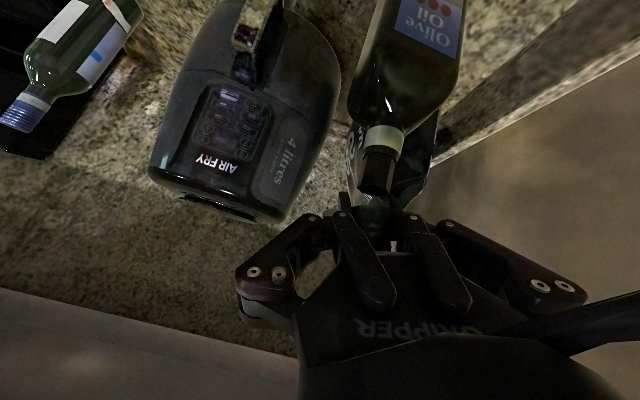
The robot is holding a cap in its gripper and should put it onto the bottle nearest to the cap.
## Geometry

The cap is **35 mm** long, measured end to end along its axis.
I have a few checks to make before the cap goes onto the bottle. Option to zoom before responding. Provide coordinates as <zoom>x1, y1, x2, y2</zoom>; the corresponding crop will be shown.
<zoom>320, 150, 420, 250</zoom>
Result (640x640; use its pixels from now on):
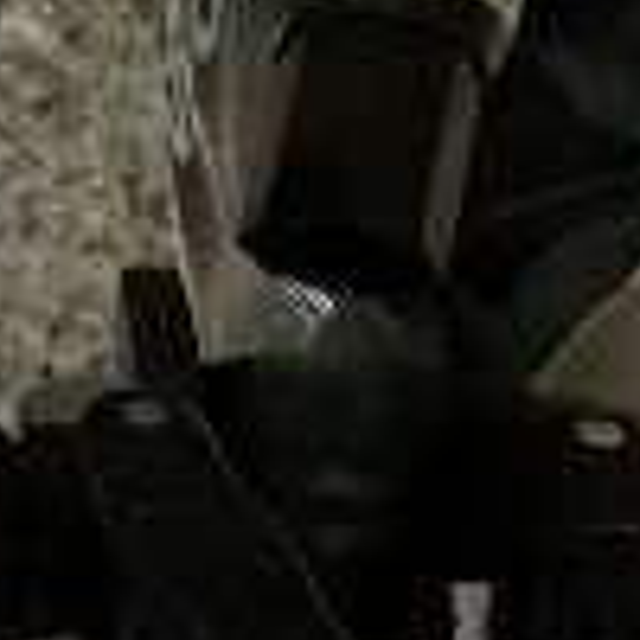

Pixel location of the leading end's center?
[304, 389]

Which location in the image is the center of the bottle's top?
[336, 260]

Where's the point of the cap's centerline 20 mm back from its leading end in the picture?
[309, 560]

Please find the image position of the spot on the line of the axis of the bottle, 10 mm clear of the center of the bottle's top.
[319, 335]

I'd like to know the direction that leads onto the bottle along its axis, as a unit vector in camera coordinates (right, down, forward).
[0.27, -0.92, 0.27]

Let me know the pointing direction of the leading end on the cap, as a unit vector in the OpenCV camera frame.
[0.05, -0.95, 0.32]

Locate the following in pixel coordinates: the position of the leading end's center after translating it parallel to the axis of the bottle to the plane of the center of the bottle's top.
[336, 249]

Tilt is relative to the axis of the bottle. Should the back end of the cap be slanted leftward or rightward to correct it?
It should be slanted leftward.

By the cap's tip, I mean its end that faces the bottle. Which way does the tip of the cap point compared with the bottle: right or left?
Left

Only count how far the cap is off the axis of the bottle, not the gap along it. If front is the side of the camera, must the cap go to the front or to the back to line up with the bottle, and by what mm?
To the back, 3.4 mm.
